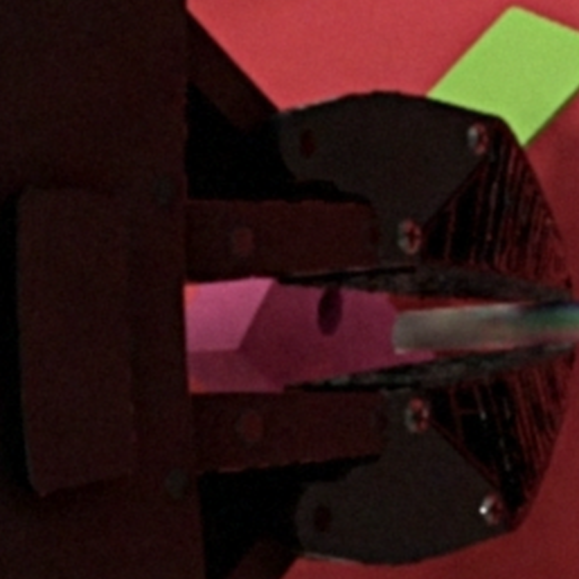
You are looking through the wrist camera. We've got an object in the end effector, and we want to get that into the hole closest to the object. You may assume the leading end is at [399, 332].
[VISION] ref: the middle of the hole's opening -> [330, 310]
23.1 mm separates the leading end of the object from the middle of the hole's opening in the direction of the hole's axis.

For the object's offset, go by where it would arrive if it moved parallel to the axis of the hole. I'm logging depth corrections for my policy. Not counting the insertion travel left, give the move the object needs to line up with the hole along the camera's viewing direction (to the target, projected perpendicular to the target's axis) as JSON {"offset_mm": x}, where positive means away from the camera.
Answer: {"offset_mm": 1.7}
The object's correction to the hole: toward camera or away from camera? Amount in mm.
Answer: Away from camera, 1.7 mm.
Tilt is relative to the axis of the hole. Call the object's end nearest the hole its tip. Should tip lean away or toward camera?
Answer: away
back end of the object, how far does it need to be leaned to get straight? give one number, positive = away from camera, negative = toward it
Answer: -5.1°
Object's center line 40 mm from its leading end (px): [561, 324]
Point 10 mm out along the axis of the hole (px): [361, 308]
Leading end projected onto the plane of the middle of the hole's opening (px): [325, 334]
